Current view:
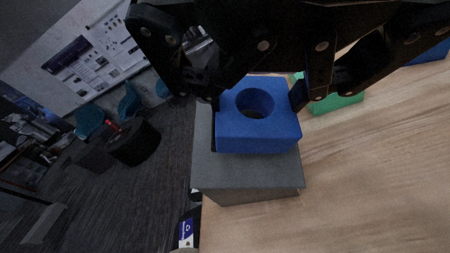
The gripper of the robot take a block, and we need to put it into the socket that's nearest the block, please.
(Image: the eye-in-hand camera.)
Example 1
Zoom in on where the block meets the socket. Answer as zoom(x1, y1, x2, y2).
zoom(160, 40, 320, 200)
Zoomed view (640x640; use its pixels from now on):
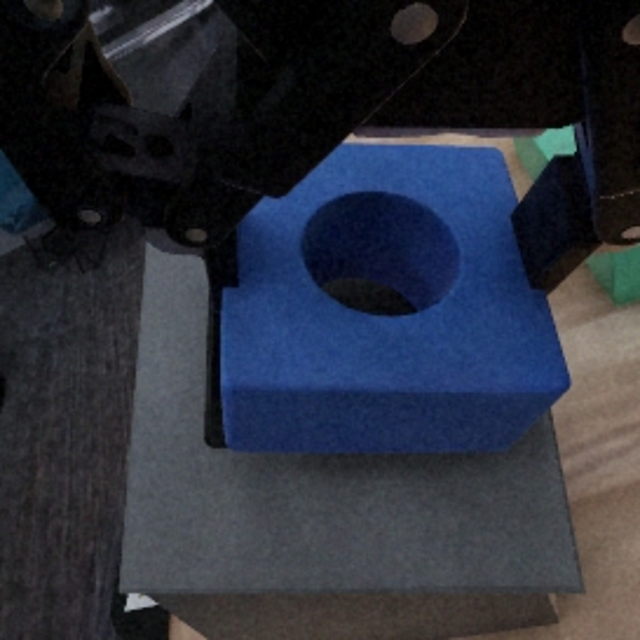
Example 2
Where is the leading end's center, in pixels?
(356, 331)
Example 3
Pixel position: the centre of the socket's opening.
(328, 326)
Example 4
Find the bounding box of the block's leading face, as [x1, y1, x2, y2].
[224, 233, 513, 454]
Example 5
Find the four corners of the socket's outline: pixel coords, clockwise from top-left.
(210, 226), (440, 217), (470, 444), (203, 449)
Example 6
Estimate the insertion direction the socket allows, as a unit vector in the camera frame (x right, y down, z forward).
[0.07, 0.37, 0.92]
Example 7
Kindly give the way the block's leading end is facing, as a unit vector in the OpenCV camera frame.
[-0.01, 0.51, 0.86]
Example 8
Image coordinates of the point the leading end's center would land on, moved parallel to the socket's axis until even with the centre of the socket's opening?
(354, 344)
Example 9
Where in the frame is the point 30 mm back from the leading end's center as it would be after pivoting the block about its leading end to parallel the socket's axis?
(365, 284)
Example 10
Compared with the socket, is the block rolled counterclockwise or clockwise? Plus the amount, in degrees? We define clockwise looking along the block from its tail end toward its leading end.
0°
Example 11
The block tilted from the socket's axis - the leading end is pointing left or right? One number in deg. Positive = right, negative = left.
-3
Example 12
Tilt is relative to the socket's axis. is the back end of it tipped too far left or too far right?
right
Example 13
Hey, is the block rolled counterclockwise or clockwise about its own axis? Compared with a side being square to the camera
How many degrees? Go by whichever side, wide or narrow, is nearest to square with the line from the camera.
counterclockwise, 18°
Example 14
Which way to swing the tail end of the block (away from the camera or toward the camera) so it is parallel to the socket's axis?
toward
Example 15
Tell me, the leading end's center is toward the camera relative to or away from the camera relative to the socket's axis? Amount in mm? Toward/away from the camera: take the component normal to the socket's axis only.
toward, 5.2 mm
